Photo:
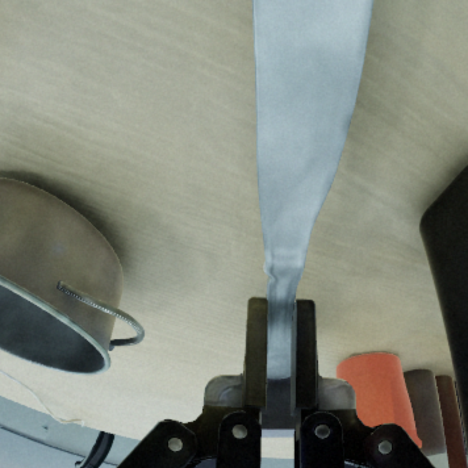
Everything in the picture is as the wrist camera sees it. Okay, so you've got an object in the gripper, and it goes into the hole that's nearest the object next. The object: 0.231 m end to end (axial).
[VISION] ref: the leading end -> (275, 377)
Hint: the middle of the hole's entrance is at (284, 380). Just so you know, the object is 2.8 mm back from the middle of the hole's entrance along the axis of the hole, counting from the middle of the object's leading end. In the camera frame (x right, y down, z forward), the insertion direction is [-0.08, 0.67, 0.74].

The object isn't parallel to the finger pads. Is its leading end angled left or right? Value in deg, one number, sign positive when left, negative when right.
-0.9
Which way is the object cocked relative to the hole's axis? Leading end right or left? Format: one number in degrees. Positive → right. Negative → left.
1.8
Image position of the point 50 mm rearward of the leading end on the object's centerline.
(278, 343)
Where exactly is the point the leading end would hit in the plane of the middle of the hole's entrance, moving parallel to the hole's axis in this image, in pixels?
(275, 378)
